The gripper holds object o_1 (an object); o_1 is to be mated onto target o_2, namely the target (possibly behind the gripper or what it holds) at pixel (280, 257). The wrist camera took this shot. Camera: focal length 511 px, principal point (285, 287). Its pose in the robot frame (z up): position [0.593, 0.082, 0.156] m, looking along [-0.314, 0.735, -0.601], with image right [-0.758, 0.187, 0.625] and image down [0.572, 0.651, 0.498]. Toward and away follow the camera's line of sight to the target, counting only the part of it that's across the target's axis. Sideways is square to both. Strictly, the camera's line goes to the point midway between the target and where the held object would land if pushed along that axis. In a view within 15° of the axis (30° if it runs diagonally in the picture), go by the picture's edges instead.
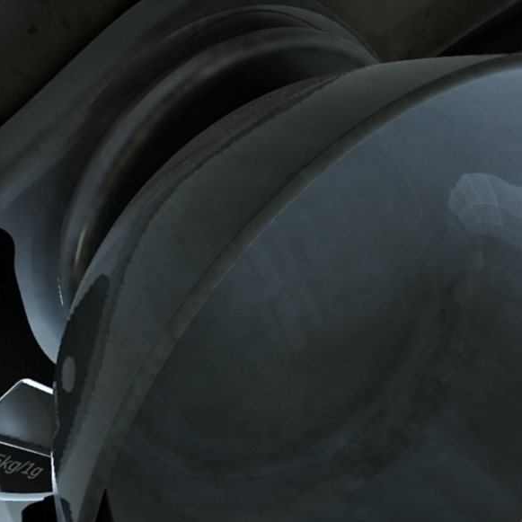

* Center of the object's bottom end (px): (292, 320)
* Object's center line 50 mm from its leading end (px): (393, 403)
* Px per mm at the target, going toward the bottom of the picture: 2.9
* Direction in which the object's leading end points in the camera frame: [-0.54, -0.41, 0.73]
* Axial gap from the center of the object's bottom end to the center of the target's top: 14.4 mm
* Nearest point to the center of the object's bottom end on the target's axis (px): (306, 277)
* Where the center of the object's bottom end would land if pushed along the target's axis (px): (267, 299)
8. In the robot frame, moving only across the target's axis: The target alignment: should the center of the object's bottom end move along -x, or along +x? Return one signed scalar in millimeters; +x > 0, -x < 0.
-9.6
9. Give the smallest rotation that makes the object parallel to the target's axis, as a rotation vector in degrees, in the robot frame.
[-10, -3, 0]
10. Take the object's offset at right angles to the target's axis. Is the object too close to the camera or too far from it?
Too far
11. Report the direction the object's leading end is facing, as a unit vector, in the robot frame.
[-0.05, 0.17, -0.98]
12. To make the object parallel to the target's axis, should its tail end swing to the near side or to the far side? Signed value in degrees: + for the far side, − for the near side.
10
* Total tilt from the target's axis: 10°
